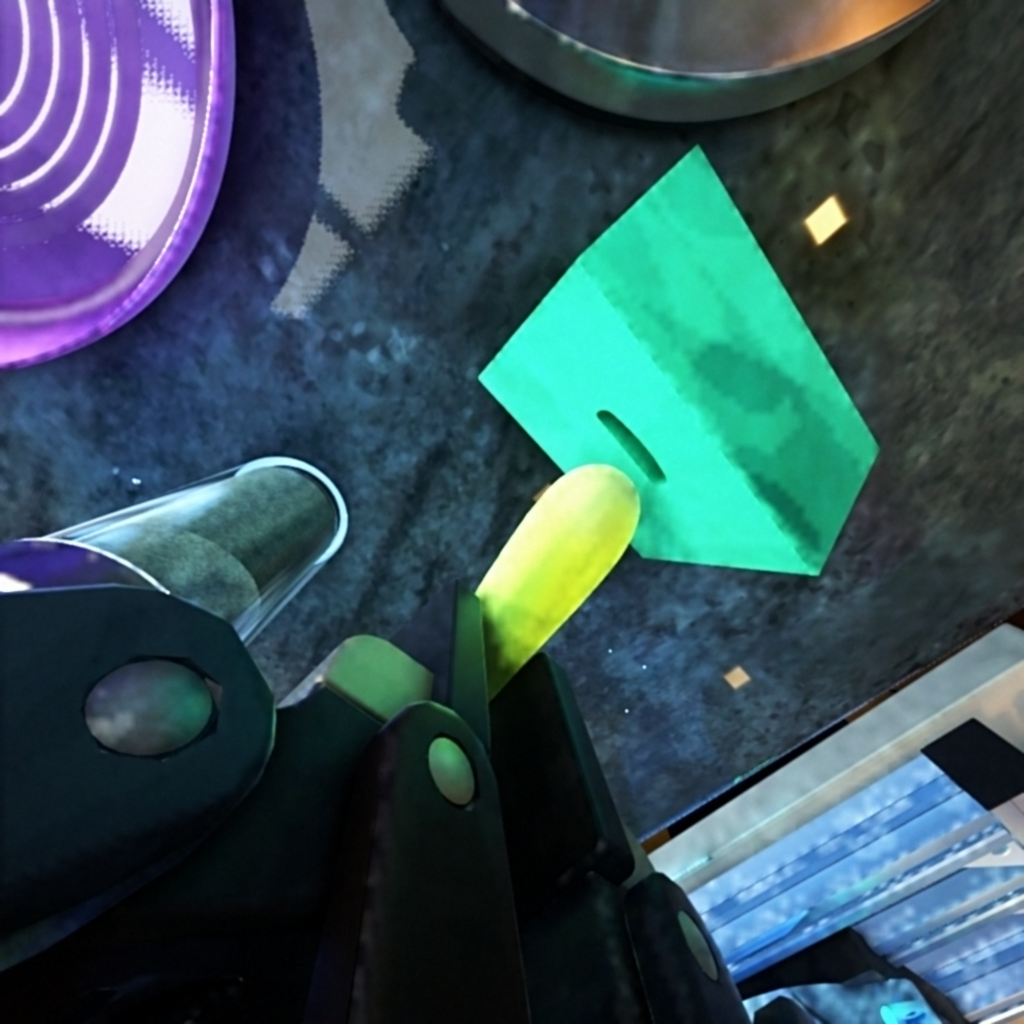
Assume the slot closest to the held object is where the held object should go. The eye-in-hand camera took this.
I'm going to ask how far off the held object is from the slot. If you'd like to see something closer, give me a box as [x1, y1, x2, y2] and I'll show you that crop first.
[360, 310, 770, 720]
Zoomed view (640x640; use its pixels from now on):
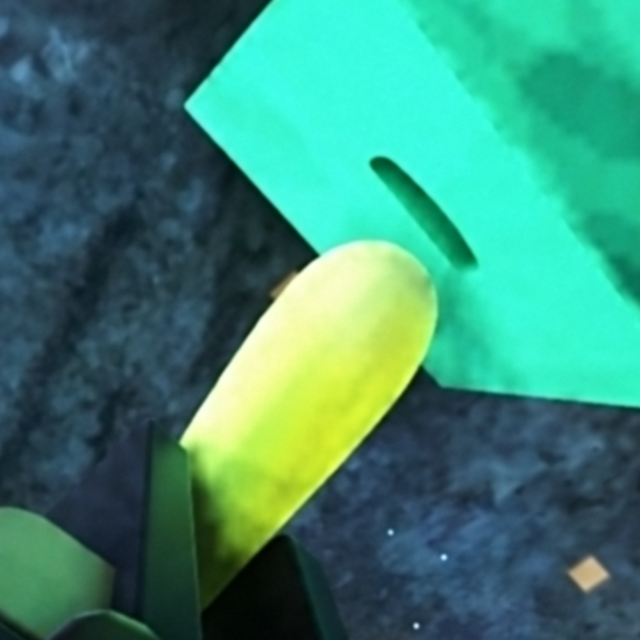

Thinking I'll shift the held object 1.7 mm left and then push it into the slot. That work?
Not yet. Swing the held object's back end 9° toward the camera, pivoting on its leading end. Then make that move, and slide it straight in.

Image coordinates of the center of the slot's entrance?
(428, 215)

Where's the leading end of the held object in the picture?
(410, 259)

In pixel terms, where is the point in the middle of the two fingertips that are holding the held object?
(177, 541)

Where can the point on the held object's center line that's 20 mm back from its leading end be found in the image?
(325, 374)

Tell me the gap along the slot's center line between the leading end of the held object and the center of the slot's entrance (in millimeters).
7.5

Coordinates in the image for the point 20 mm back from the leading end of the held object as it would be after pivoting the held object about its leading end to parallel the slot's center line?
(327, 369)

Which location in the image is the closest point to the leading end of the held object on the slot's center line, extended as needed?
(400, 252)

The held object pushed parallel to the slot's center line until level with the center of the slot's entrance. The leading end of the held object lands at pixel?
(438, 222)
